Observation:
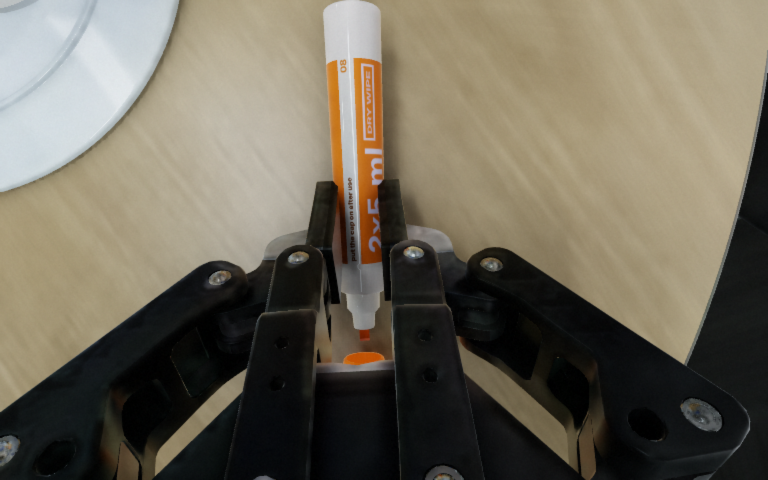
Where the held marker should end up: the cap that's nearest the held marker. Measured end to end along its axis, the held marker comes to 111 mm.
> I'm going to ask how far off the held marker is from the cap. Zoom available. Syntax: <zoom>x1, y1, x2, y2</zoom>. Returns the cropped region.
<zoom>270, 250, 440, 420</zoom>
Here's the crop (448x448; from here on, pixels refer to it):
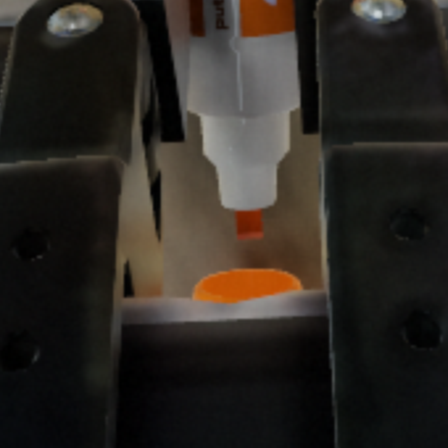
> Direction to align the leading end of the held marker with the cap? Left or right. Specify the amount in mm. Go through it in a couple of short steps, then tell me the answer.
Leading end at (250, 242), cap at (247, 283)
Gap along the axis ≈ 7.7 mm
Pushed straight in, it lands at (252, 299)
Its miss has a component of 4.1 px right
Scale that way ≈ 7.28 px/mm
Offset = 4.1 / 7.28 = 0.6 mm
Final answer: left, 0.6 mm
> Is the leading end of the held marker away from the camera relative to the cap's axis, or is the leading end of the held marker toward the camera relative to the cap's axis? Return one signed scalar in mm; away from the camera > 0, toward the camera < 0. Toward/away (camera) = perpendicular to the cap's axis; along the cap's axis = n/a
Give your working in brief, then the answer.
Leading end at (250, 242), cap at (247, 283)
Gap along the axis ≈ 7.7 mm
Pushed straight in, it lands at (252, 299)
Its miss has a component of 16.1 px toward the camera
Scale that way ≈ 2.22 px/mm
Offset = 16.1 / 2.22 = 7.3 mm
Final answer: -7.3
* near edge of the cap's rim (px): (247, 297)
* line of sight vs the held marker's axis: 70°
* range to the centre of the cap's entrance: 16.6 cm
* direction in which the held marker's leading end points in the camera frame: [0.03, 0.99, 0.11]
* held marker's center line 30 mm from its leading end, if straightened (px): (242, 19)
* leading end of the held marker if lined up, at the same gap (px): (245, 229)
